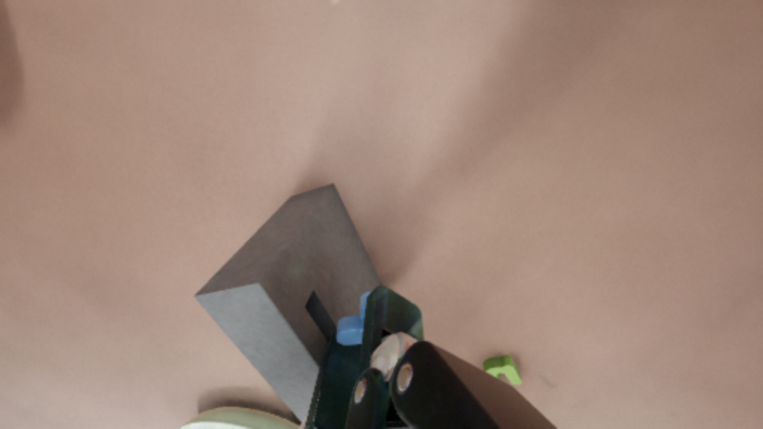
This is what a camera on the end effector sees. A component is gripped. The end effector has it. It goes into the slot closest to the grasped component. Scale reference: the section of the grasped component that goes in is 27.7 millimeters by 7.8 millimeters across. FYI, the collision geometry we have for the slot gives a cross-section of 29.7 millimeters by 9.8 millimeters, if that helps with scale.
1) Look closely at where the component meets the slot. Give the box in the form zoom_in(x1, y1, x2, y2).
zoom_in(240, 259, 410, 429)
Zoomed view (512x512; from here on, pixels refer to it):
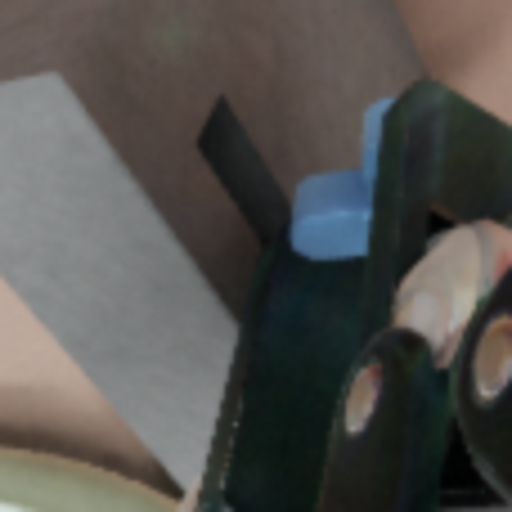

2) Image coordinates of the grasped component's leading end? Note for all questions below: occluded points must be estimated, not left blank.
(294, 220)

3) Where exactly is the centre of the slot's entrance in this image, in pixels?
(255, 190)

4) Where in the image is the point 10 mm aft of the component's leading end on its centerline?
(366, 209)

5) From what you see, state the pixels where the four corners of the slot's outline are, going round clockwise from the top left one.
(221, 92), (307, 230), (288, 286), (195, 144)

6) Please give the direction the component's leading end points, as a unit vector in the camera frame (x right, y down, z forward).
[-0.98, 0.17, 0.06]

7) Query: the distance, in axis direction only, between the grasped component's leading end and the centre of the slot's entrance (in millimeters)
9

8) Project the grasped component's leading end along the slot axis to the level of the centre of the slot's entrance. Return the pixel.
(237, 227)

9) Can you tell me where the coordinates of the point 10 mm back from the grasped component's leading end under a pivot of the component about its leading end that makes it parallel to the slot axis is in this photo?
(359, 211)

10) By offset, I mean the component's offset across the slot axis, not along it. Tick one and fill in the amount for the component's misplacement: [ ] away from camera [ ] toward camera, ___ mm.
Toward camera, 5 mm

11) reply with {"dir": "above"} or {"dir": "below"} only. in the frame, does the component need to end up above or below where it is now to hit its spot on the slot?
{"dir": "above"}

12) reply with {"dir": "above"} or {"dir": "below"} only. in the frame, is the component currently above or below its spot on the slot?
{"dir": "below"}

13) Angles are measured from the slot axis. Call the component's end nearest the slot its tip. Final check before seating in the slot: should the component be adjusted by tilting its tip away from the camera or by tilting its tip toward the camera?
It should be adjusted by tilting its tip 16° away from the camera.

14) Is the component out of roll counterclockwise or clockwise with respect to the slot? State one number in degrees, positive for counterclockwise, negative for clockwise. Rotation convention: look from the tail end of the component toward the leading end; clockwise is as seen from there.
-1

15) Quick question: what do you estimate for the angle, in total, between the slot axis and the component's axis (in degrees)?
16
